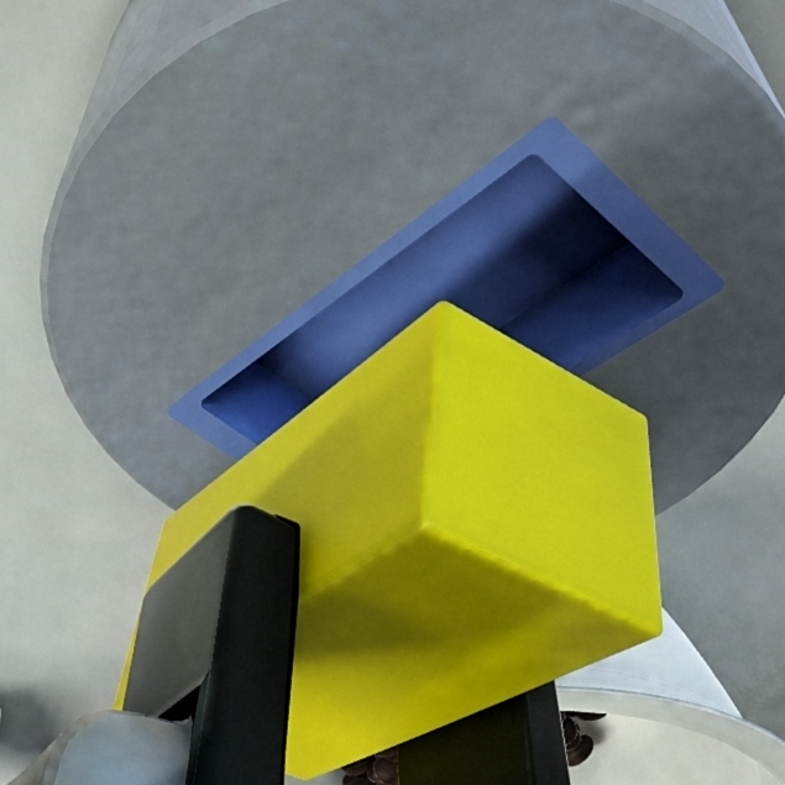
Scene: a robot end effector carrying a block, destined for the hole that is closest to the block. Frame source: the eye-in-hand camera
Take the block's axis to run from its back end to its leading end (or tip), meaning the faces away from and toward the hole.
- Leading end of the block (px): (381, 472)
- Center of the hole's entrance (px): (431, 352)
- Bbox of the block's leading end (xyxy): [162, 285, 646, 599]
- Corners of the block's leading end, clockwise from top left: (162, 518), (453, 285), (646, 417), (331, 599)
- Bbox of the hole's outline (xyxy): [197, 142, 684, 506]
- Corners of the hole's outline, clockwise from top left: (197, 403), (546, 142), (684, 297), (345, 506)
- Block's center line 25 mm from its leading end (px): (360, 651)
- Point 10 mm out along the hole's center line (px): (434, 401)
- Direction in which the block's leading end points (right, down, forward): [0.10, -0.79, 0.61]
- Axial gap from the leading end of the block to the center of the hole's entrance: 22.4 mm
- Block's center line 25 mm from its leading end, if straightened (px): (384, 640)
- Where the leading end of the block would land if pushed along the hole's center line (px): (379, 354)
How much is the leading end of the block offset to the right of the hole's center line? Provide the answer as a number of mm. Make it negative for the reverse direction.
-7.2
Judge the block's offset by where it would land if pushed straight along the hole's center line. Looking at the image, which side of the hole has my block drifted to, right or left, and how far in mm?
Left, 7.2 mm
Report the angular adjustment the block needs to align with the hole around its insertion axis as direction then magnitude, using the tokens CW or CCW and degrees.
CW 9
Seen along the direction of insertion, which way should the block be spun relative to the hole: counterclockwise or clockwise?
It should be spun clockwise.
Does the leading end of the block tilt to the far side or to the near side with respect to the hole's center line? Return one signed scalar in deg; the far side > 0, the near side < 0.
-5
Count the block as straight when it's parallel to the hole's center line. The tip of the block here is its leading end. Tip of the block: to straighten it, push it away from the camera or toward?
Away
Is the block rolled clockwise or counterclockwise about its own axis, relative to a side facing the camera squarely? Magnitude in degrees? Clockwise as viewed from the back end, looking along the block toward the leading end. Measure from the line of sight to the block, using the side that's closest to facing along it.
Clockwise, 35°
